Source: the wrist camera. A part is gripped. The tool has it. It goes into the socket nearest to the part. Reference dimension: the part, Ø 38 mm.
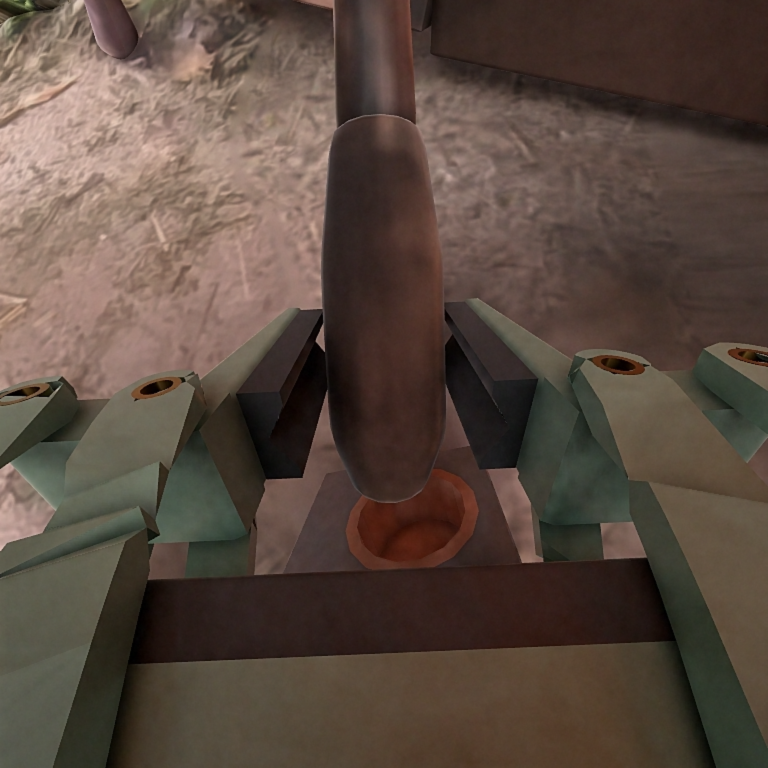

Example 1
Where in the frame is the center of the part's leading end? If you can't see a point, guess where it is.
(389, 478)

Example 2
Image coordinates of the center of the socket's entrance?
(409, 511)

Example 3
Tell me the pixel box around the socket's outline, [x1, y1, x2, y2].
[357, 475, 464, 560]

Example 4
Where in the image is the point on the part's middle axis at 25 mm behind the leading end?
(387, 417)

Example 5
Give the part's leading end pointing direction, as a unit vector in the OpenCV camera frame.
[0.04, 0.93, 0.36]

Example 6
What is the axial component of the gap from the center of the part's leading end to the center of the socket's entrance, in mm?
16.4

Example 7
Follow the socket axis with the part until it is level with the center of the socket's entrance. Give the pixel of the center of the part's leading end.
(401, 512)

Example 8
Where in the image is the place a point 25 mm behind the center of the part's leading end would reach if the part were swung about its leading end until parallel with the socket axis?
(369, 419)

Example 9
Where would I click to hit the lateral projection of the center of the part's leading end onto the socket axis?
(398, 476)

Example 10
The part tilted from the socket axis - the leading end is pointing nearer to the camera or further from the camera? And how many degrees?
4.1° further

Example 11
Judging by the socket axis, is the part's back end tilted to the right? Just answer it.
Yes

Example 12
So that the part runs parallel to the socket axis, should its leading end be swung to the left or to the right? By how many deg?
13.8° right

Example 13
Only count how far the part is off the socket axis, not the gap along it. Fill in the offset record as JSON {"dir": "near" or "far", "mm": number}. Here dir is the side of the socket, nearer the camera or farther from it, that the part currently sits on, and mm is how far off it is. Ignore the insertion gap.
{"dir": "far", "mm": 0.9}
